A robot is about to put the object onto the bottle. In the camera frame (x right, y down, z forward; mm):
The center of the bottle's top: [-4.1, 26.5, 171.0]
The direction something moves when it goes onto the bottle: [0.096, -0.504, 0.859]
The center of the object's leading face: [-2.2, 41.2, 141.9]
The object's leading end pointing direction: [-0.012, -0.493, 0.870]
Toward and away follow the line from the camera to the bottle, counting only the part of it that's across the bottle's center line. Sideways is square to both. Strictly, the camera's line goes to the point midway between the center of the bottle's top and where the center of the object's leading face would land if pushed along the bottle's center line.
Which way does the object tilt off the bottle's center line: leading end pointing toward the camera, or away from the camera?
away

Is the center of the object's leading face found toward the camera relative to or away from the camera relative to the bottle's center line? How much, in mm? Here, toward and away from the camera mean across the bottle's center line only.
3 mm toward

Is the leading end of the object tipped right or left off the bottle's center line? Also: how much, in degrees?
6° left

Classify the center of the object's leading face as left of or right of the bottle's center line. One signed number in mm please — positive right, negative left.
+5
